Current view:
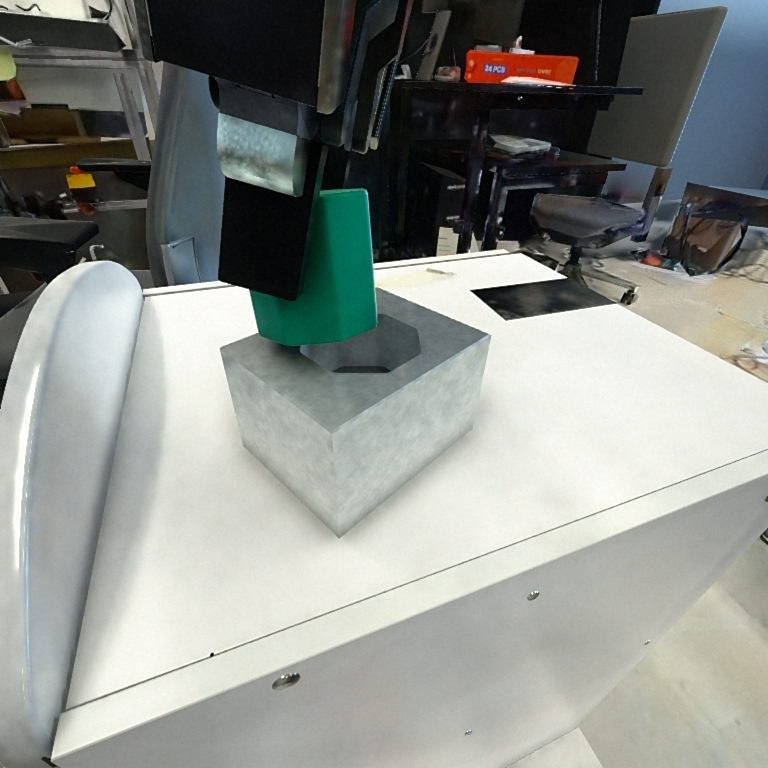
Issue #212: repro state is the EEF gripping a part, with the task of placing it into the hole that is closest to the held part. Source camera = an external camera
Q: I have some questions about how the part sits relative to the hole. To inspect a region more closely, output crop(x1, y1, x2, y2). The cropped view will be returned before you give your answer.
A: crop(150, 130, 530, 510)
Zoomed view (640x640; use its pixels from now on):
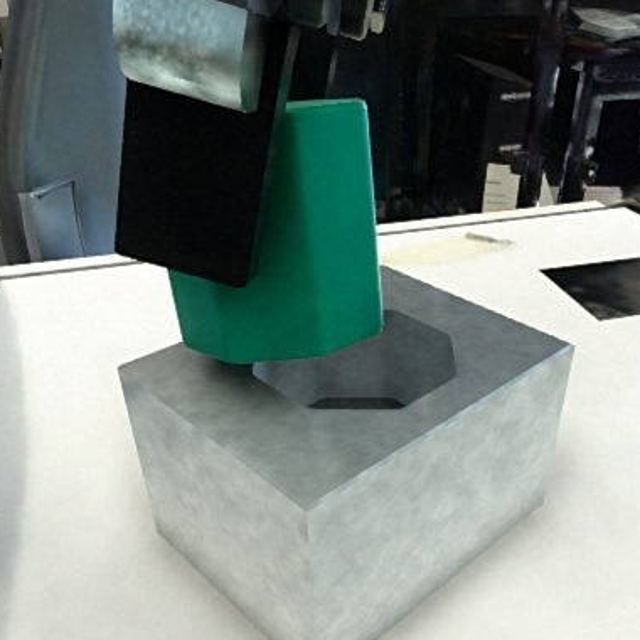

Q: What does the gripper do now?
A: Swing the part's tail end 4 degrees to the right and 9 degrees nearer to the camera, pivoting on its leading end. Shift the part 13.6 mm to the right and 1.8 mm nearer to the camera. Then push it straight in.
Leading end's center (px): (286, 328)
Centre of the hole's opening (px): (355, 353)
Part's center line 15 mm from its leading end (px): (275, 253)
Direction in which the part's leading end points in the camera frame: [0.07, 0.89, 0.46]
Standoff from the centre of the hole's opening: 5.3 mm
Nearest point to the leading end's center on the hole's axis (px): (354, 330)
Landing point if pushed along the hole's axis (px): (288, 351)
